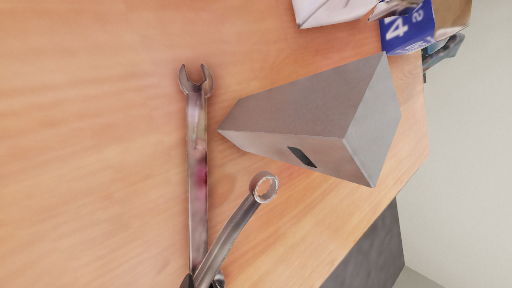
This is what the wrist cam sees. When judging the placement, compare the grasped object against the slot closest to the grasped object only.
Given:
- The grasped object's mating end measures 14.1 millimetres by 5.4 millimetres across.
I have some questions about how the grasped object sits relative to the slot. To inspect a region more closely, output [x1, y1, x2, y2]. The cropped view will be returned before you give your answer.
[140, 90, 330, 280]
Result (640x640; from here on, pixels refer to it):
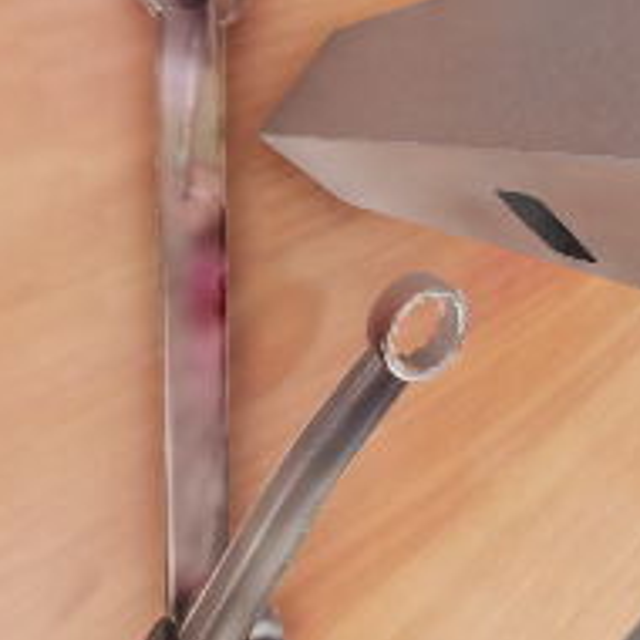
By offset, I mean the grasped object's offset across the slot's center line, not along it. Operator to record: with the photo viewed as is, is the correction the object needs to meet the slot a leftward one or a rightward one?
Rightward
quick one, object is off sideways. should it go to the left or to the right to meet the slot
to the right
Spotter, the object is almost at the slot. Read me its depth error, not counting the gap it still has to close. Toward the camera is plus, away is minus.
-6 mm
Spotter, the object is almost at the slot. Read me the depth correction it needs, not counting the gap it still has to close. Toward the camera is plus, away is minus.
+6 mm
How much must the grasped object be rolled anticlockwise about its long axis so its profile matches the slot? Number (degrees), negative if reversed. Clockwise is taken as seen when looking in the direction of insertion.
2
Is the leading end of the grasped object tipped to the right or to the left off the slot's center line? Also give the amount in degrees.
right, 1°
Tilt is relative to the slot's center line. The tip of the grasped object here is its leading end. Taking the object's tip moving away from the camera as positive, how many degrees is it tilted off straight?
-6°
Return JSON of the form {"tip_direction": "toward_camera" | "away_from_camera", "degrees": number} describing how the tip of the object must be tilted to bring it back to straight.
{"tip_direction": "away_from_camera", "degrees": 6}
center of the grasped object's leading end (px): (446, 281)
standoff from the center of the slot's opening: 12 mm
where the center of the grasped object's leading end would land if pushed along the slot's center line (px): (486, 210)
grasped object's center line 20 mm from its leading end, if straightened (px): (367, 418)
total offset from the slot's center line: 10 mm
